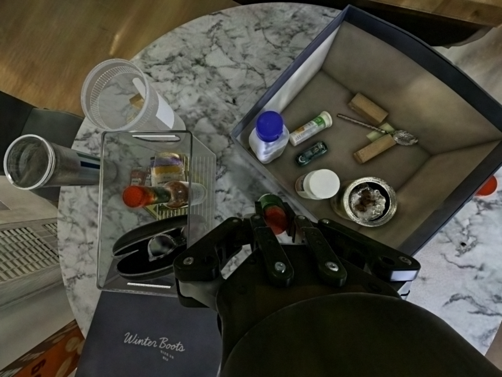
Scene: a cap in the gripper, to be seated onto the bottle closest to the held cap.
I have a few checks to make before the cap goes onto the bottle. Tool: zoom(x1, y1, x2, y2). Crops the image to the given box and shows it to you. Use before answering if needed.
zoom(210, 170, 310, 270)
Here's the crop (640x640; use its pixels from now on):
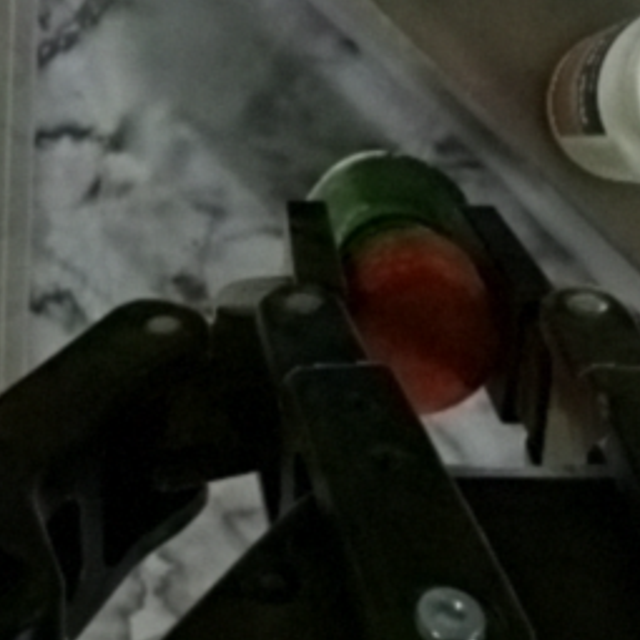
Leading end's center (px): [402, 298]
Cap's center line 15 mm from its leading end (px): [420, 346]
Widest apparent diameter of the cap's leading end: 155 px
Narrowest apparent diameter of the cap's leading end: 136 px
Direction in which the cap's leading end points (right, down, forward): [-0.04, -0.30, 0.95]

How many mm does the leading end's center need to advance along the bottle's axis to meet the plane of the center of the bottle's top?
Can't tell exactly from nearly end-on: about 1 to 18 mm. A look from the side would settle it.
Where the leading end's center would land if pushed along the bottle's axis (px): [399, 291]

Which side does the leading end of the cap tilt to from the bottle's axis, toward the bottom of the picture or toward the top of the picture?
Up

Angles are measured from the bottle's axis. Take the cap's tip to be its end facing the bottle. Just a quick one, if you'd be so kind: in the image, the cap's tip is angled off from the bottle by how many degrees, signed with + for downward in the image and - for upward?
-19.7°
